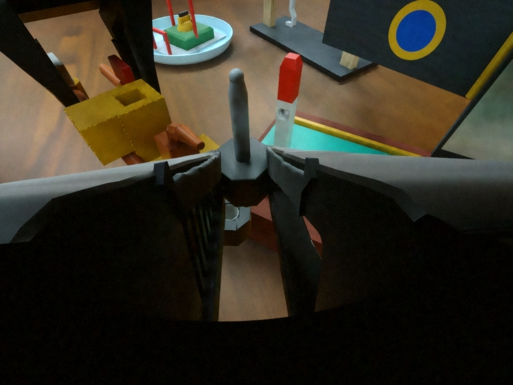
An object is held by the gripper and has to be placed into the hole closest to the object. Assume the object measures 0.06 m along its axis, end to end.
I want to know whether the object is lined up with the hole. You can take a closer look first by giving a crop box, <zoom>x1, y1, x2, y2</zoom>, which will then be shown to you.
<zoom>210, 120, 320, 230</zoom>
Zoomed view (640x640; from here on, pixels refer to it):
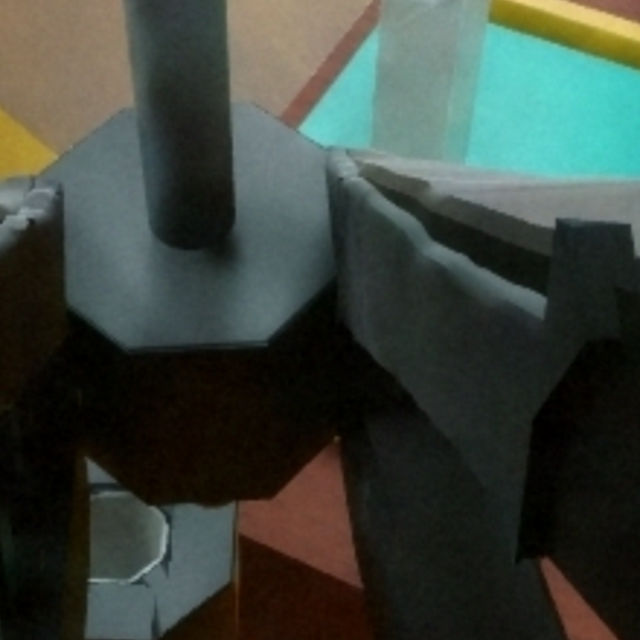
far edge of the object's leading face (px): (209,449)
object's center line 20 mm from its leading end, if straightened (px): (205,302)

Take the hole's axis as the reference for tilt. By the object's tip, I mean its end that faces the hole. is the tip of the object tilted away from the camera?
yes
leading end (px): (213,482)
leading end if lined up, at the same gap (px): (102,459)

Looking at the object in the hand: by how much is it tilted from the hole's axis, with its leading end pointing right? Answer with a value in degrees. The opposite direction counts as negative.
1
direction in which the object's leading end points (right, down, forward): [0.01, 0.54, 0.84]
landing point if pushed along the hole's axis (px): (216,554)
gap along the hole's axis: 10.2 mm

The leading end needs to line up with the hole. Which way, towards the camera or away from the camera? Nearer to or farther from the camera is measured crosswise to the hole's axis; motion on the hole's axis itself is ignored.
away

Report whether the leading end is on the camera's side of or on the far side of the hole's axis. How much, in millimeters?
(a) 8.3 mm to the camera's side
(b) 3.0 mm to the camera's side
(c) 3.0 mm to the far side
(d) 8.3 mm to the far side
b
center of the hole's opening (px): (113,533)
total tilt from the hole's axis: 5°
